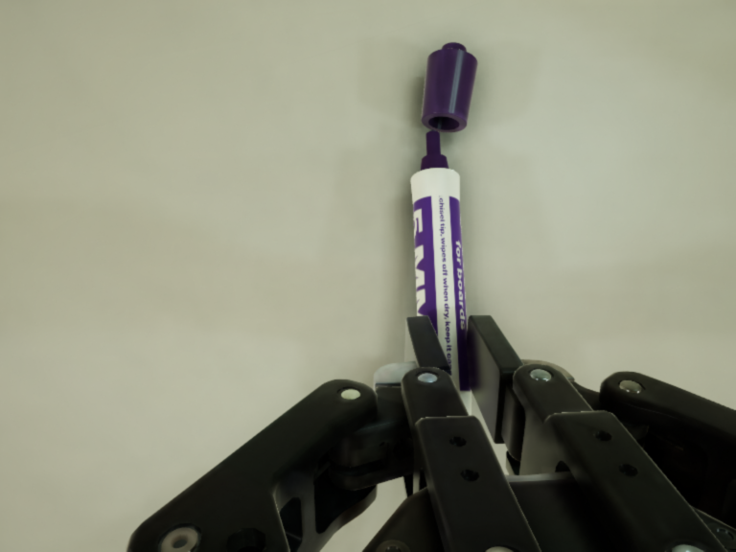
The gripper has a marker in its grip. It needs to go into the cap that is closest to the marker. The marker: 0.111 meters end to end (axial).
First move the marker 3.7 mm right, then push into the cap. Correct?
Not yet. Tilt the marker's back end 9.8° left and 6.2° away from the camera, pivoting on its leading end. Then make that move, and push it straight in.
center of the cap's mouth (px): [443, 123]
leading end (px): [432, 129]
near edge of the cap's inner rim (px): [444, 116]
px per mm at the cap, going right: 2.8
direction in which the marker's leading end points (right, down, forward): [-0.01, -0.97, 0.25]
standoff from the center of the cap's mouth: 2.6 mm
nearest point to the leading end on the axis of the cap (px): [442, 130]
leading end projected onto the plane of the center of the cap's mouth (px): [433, 122]
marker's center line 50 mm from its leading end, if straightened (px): [413, 264]
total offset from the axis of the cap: 3.7 mm
